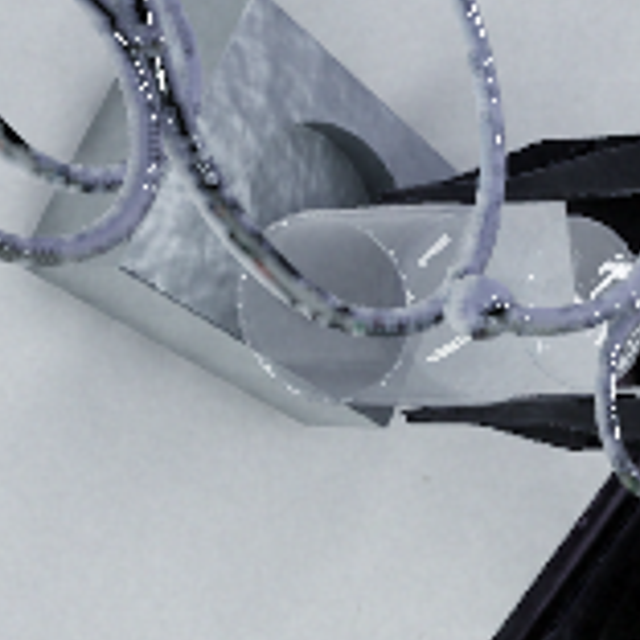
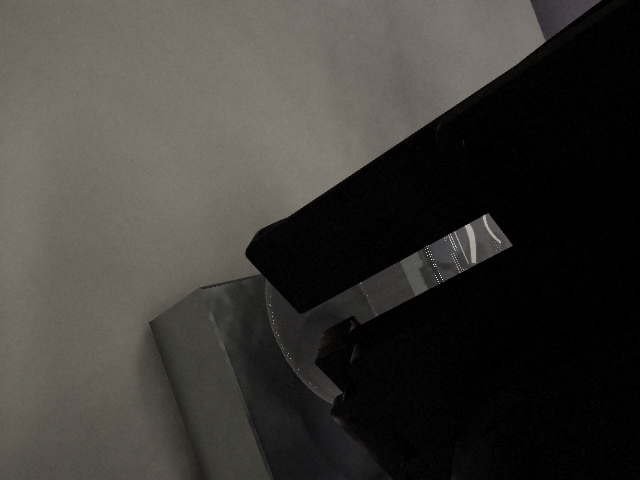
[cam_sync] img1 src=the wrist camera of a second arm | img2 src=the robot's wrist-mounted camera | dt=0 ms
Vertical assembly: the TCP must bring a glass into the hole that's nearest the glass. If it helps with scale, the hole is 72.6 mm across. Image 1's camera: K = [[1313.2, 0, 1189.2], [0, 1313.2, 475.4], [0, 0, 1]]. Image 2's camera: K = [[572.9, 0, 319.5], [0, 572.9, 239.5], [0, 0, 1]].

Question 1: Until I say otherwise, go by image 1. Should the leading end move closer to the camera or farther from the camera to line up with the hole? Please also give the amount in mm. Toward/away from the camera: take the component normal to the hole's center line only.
Farther, 6.9 mm

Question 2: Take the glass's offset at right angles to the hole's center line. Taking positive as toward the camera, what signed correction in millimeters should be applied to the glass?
-6.9 mm

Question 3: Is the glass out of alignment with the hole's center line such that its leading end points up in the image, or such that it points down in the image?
Down

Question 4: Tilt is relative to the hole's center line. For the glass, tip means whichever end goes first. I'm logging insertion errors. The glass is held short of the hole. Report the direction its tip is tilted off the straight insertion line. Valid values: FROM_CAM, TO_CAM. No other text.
FROM_CAM
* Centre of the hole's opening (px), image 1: [329, 225]
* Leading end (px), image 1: [330, 308]
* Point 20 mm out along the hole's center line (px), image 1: [378, 226]
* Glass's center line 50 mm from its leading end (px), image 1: [440, 306]
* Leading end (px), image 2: [330, 321]
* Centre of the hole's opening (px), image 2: [364, 388]
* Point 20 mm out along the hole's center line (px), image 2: [402, 374]
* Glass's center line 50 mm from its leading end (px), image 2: [437, 266]
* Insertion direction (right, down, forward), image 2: [-0.65, 0.41, 0.64]
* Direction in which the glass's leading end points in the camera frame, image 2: [-0.72, 0.45, 0.53]
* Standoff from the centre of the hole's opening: 5.0 mm
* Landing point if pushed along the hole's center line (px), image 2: [322, 325]
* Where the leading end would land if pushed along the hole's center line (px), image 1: [318, 307]

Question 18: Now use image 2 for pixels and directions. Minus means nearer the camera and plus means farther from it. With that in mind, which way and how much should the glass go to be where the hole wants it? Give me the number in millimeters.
+9.0 mm
